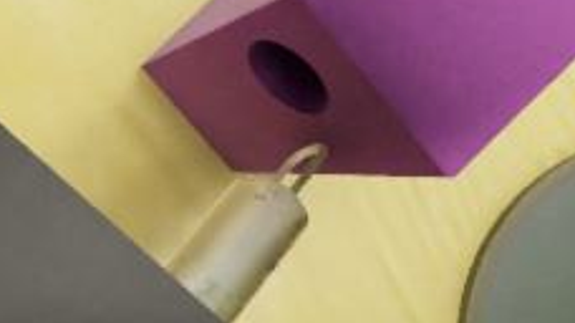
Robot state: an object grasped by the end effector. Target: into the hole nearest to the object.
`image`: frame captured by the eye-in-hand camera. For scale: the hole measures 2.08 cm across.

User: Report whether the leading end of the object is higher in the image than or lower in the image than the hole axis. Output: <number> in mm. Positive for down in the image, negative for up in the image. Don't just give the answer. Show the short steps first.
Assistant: Leading end at [315, 146], hole at [286, 78]
Gap along the axis ≈ 1.6 mm
Pushed straight in, it lands at [320, 141]
Its miss has a component of 69.3 px down in the image
Scale that way ≈ 4.67 px/mm
Offset = 69.3 / 4.67 = 14.8 mm
So: 14.8

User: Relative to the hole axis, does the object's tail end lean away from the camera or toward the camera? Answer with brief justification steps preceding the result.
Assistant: If it were straight, the object would be seen about 66° from end-on
It's seen about 53° from end-on
Its tail end leans 66 - 53 = 13° toward the camera, so its leading end points away from the camera
So: Toward

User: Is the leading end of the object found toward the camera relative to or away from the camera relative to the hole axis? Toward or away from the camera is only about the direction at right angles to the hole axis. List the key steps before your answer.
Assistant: Leading end at [315, 146], hole at [286, 78]
Gap along the axis ≈ 1.6 mm
Pushed straight in, it lands at [320, 141]
Its miss has a component of 25.2 px away from the camera
Scale that way ≈ 2.12 px/mm
Offset = 25.2 / 2.12 = 11.9 mm
So: Away

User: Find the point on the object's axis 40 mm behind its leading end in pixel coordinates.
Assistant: [214, 274]

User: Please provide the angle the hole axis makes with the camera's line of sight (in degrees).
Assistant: 64 deg

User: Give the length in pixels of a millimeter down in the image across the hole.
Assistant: 4.8

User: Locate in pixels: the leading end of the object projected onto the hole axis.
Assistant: [281, 83]

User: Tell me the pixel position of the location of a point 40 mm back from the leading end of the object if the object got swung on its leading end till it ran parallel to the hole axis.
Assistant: [188, 269]
